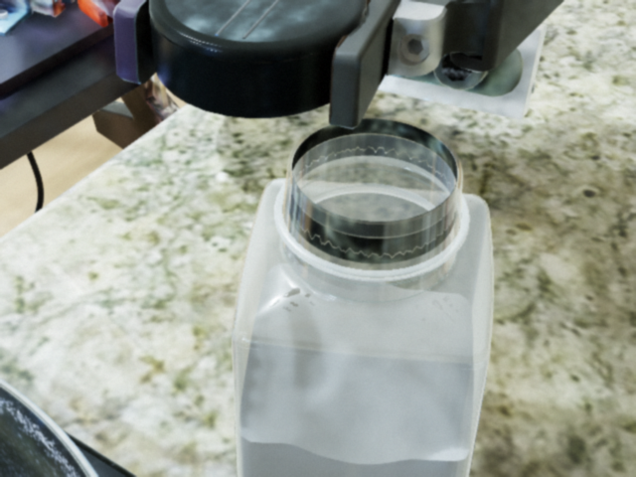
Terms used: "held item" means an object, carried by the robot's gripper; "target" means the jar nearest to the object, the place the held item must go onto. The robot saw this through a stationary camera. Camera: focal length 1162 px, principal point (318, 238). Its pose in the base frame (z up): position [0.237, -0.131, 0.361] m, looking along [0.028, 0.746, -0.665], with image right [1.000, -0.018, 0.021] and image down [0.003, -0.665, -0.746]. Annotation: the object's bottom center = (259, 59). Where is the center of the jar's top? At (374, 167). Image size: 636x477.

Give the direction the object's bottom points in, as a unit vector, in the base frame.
[0.01, -0.02, -1.00]
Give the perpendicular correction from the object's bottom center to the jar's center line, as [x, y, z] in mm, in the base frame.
[31.6, -6.2, 0.0]
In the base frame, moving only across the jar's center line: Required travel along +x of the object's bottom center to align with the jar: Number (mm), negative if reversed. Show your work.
Move right ≈ 31.8 mm, along [1.00, -0.03, 0.00]
Move to the far side ≈ -5.1 mm, along [0.03, 1.00, 0.00]
x: 31.8 × 1.0 + -5.1 × 0.03 = 31.6 mm
Answer: 31.6
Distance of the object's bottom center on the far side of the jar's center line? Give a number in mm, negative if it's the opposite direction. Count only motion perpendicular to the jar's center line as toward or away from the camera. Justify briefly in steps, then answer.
Bottom at (259, 59), jar at (374, 167)
Gap along the axis ≈ 30.8 mm
Pushed straight on, it lands at (260, 153)
Its miss has a component of 11.2 px to the far side
Scale that way ≈ 2.21 px/mm
Offset = 11.2 / 2.21 = 5.1 mm
Answer: 5.1
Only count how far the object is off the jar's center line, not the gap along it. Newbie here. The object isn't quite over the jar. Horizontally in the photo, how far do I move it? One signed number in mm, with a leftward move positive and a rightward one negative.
-31.8 mm
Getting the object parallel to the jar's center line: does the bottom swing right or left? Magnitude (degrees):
0°
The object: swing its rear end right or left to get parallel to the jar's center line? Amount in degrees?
0°
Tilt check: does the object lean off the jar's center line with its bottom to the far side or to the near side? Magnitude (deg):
1° to the near side
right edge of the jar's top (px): (463, 169)
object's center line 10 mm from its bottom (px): (258, 26)
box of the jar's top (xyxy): [287, 116, 462, 224]
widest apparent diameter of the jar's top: 176 px
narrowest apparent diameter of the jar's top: 108 px
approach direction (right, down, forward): [-0.02, 0.75, 0.67]
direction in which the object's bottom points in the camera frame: [-0.01, 0.76, 0.65]
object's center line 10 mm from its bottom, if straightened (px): (258, 26)
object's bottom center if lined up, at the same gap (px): (381, 73)
